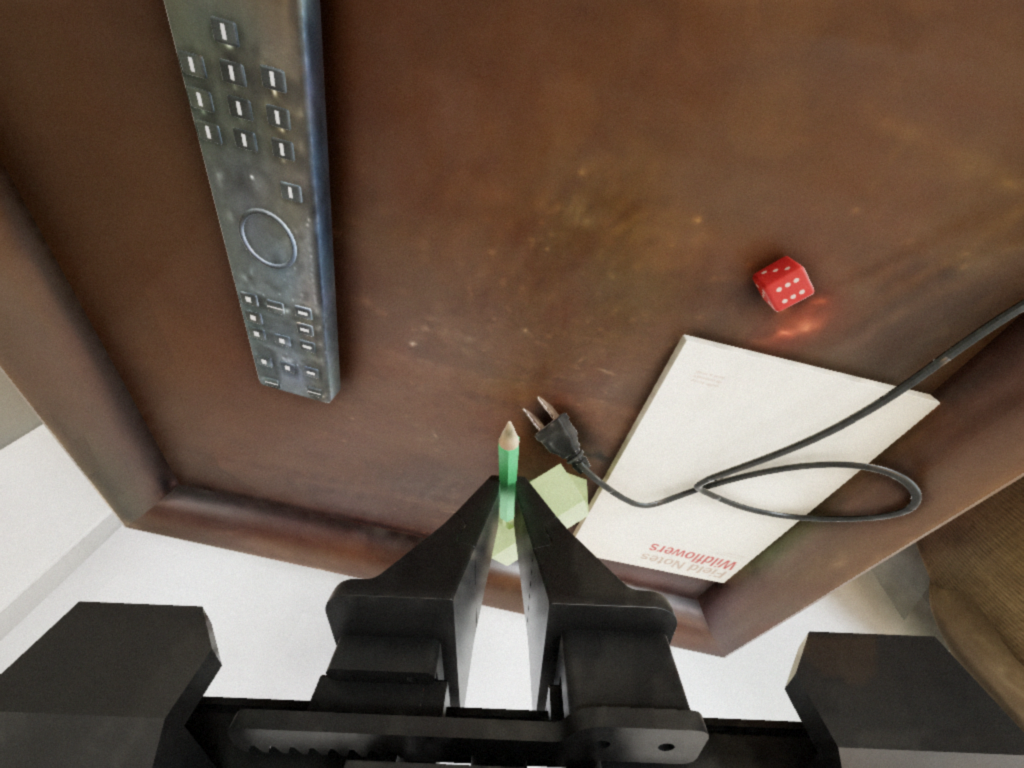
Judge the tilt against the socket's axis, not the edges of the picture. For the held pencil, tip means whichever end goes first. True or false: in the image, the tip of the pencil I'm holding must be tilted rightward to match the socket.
True

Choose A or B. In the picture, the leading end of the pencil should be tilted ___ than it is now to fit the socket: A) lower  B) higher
B

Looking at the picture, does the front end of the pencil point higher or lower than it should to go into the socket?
lower

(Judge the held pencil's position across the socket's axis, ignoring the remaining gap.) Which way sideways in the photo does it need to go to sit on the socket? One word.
left

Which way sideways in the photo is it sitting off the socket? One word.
right

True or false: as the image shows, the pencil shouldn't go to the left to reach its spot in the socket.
False
